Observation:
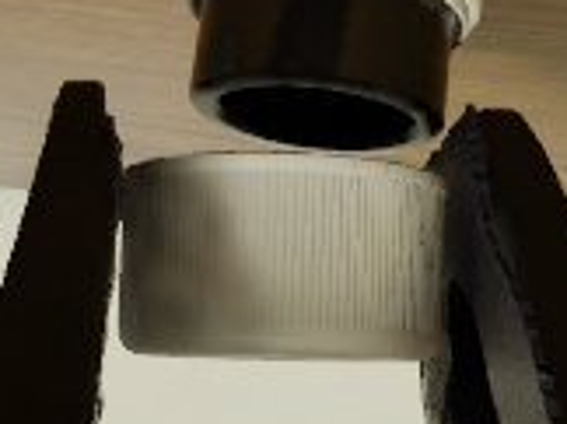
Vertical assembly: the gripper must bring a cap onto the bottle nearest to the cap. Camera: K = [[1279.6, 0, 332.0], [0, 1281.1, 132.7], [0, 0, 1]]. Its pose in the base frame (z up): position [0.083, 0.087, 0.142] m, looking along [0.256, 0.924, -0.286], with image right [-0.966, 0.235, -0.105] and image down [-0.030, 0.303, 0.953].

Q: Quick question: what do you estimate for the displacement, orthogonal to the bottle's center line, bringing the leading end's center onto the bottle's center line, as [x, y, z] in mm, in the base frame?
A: [-1.7, 2.3, 0.0]

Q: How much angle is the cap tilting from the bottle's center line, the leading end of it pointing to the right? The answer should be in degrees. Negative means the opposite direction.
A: -5

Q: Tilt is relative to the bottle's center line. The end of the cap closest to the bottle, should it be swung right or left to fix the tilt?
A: It should be swung right.

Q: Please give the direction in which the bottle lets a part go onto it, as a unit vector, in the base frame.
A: [0.00, 0.00, -1.00]

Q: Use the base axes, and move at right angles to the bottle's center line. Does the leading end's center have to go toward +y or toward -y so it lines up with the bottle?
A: +y

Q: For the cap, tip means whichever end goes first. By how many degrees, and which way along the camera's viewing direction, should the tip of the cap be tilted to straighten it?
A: 5° away from the camera

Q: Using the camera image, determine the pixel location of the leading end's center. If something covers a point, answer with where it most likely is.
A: (284, 179)

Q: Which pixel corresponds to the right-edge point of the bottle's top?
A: (444, 135)

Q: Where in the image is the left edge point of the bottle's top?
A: (186, 105)

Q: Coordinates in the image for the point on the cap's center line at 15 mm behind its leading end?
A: (279, 345)

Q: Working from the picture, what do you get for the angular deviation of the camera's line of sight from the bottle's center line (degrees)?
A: 73°

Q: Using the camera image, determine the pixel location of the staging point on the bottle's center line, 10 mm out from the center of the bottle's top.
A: (303, 223)

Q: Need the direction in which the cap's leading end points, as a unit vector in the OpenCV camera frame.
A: [0.02, -0.98, 0.19]

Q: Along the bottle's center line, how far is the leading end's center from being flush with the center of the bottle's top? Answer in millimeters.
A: 6.4 mm

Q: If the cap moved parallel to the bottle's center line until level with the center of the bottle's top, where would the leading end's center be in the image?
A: (292, 112)

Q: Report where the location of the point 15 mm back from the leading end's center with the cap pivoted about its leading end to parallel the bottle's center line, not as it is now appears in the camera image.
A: (264, 342)
